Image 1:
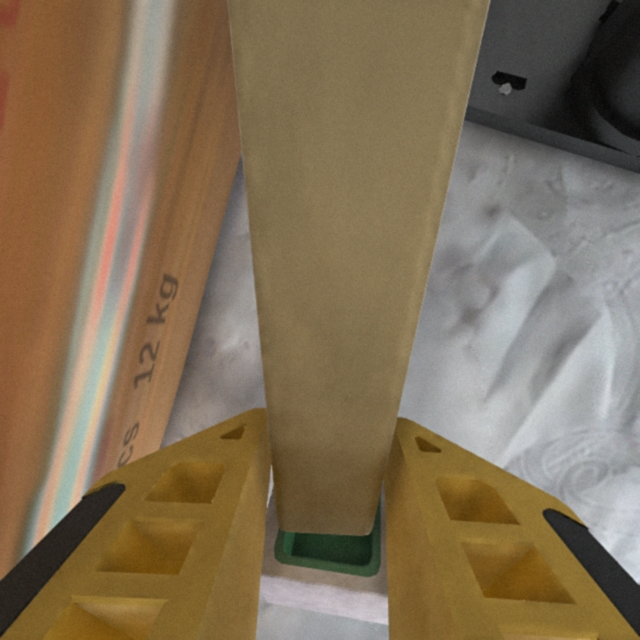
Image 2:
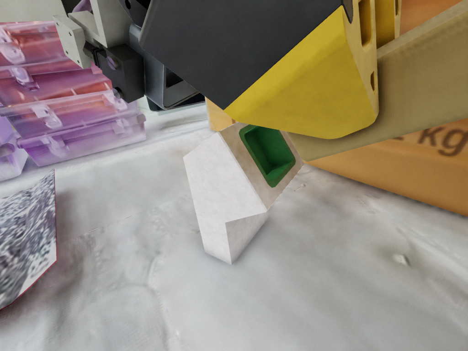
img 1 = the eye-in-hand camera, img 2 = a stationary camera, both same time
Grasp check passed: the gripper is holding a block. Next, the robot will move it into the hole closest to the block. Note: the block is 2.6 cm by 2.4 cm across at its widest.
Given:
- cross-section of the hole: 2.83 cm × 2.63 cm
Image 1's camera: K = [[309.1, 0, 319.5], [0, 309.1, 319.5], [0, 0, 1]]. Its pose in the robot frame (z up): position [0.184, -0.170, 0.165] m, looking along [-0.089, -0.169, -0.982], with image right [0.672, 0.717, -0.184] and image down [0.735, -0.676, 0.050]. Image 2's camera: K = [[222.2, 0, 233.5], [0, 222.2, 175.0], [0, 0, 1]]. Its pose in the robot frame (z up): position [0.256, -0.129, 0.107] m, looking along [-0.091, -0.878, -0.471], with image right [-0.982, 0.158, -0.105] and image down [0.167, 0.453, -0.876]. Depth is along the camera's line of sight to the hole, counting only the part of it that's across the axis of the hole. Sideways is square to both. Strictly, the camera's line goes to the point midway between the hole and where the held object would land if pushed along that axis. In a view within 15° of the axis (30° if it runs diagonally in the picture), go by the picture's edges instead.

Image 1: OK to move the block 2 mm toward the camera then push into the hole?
Not yet. That move goes the wrong way. Swing the block's back end 8° left, pivoting on its leading end. Roll it 7° clockwise, as seen from its back end. Move the block 2 mm away from the camera. Then slide it straight in.
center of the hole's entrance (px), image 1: [330, 514]
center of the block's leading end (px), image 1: [325, 493]
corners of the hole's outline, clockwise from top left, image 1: [298, 472], [373, 480], [371, 567], [280, 554]
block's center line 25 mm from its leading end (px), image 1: [328, 439]
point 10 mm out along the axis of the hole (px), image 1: [327, 499]
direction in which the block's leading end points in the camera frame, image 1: [-0.02, 0.85, 0.52]
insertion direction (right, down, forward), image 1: [0.11, 0.82, 0.56]
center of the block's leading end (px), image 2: [300, 127]
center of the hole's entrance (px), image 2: [270, 148]
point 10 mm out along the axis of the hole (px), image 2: [286, 140]
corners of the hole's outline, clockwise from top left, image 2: [242, 134], [269, 118], [293, 159], [271, 183]
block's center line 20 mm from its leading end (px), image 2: [345, 108]
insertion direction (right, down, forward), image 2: [-0.65, 0.31, 0.69]
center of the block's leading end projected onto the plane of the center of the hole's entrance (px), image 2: [267, 144]
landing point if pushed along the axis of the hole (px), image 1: [330, 521]
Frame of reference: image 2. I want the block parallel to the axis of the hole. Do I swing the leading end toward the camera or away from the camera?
toward
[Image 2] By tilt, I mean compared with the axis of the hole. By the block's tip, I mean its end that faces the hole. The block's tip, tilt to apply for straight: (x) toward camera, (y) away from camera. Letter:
x
